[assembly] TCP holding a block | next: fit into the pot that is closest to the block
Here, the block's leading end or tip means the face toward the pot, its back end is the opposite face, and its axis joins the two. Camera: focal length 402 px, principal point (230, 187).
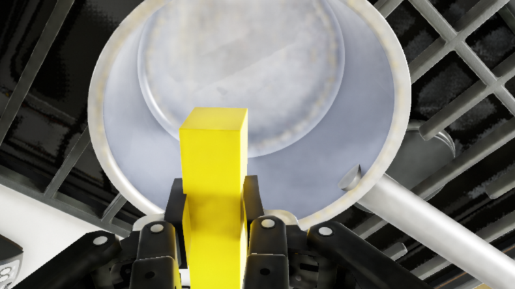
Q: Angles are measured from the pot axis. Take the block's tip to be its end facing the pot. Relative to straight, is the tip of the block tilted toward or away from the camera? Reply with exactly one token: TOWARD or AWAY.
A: AWAY
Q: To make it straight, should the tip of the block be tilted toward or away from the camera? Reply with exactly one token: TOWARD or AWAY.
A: TOWARD
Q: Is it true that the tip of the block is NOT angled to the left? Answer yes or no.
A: yes
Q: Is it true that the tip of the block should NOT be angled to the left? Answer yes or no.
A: no
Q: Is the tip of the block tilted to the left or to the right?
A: The tip is tilted to the right.
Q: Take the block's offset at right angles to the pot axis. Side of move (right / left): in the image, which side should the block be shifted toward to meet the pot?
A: Right
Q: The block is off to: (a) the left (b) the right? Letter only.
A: a
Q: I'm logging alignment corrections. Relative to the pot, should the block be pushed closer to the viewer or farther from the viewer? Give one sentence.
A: It should be pushed closer to the viewer.
